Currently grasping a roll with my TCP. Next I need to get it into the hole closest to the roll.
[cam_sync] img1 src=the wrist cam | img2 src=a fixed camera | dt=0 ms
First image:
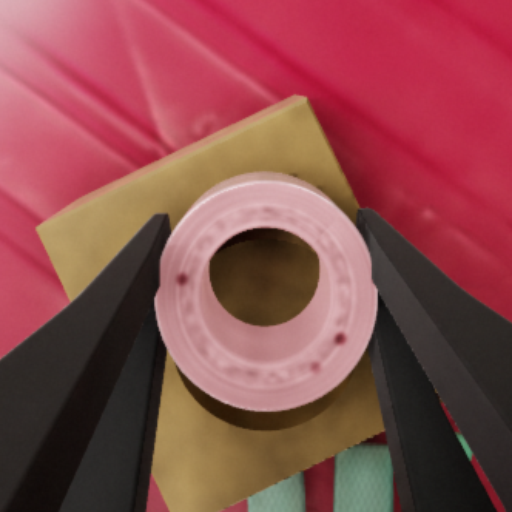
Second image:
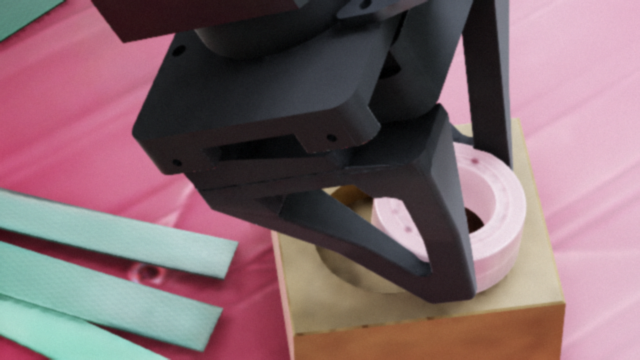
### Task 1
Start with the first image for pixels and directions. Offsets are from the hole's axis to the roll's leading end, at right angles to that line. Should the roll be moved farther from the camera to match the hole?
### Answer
Yes

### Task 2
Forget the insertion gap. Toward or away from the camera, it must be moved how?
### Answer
Away from the camera

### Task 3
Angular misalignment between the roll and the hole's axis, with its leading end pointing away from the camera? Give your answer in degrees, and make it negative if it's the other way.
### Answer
4

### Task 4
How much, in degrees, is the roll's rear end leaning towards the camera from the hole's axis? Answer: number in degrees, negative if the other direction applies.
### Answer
4
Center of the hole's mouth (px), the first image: x=266, y=334
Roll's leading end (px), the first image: x=264, y=268
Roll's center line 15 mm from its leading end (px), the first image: x=265, y=291
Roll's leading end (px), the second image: x=444, y=237
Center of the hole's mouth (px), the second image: x=389, y=231
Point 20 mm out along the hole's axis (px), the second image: x=389, y=186
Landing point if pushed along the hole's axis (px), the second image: x=444, y=243
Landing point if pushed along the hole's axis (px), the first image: x=263, y=263
